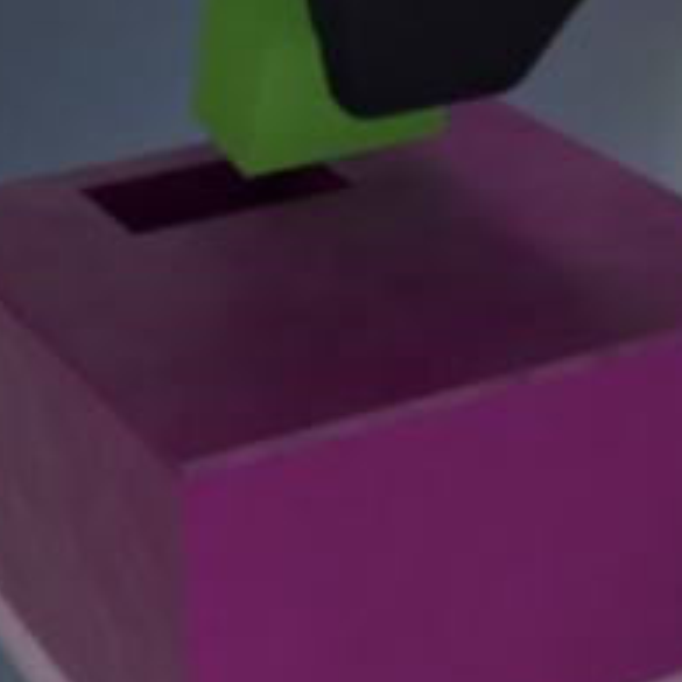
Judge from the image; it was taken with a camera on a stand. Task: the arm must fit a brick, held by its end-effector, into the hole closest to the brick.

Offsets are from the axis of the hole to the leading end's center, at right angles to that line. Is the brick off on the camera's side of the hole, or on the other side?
the other side
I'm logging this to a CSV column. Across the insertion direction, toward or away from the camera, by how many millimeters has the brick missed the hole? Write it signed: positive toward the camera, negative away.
-1.5
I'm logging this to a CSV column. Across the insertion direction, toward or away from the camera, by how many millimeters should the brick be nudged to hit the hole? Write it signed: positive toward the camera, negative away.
1.5
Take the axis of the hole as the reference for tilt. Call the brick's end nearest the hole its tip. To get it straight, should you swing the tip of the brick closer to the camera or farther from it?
closer
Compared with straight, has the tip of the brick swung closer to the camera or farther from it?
farther
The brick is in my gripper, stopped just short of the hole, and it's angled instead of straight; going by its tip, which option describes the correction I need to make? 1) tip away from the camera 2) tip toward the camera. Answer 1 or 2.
2
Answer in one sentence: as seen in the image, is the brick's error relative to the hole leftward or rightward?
Its error is rightward.
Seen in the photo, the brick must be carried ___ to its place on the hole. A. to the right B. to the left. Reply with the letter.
B
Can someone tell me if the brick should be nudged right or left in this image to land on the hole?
It should be nudged left.
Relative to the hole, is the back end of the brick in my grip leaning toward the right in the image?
Yes
